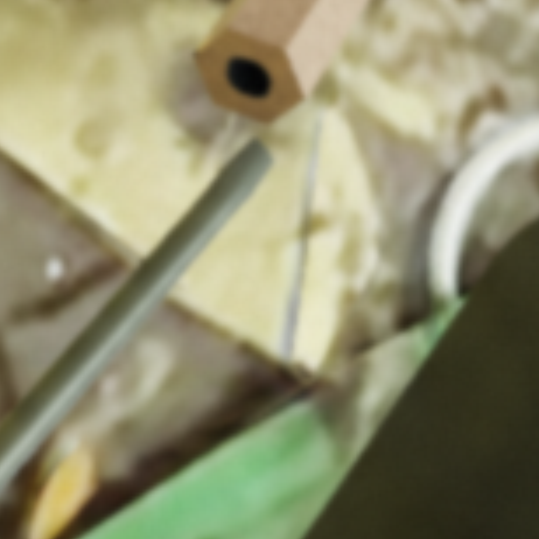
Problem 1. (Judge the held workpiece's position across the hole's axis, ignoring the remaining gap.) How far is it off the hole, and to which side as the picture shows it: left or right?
7 mm to the right
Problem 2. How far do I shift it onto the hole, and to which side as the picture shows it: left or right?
7 mm to the left
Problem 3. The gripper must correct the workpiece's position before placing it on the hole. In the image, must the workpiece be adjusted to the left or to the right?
To the left
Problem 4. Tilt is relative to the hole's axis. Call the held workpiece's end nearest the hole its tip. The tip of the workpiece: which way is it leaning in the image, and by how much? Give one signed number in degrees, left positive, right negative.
-6°
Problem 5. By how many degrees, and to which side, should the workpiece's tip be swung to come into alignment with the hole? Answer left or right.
6 degrees, left
